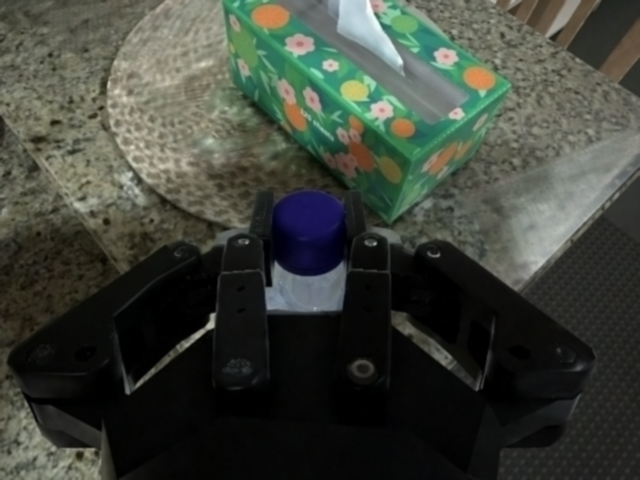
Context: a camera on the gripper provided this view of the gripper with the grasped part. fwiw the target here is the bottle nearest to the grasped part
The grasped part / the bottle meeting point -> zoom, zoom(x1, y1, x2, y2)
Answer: zoom(240, 200, 380, 340)
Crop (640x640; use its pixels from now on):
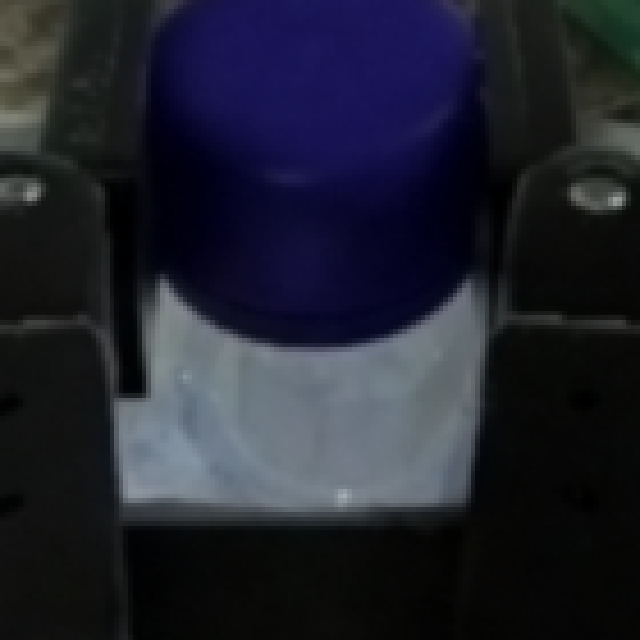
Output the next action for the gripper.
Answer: Swing the grasped part's rear end 5 degrees right and 17 degrees closer to the camera, pivoting on its leading end. Shift the grasped part 3.8 mm right and 1.1 mm closer to the camera. Then push it straight on.
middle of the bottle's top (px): [352, 302]
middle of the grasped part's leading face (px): [317, 225]
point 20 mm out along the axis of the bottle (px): [364, 202]
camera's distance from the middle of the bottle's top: 19.6 cm
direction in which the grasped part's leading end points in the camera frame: [0.01, 0.71, 0.70]
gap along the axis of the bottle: 12.7 mm
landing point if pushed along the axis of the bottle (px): [312, 287]
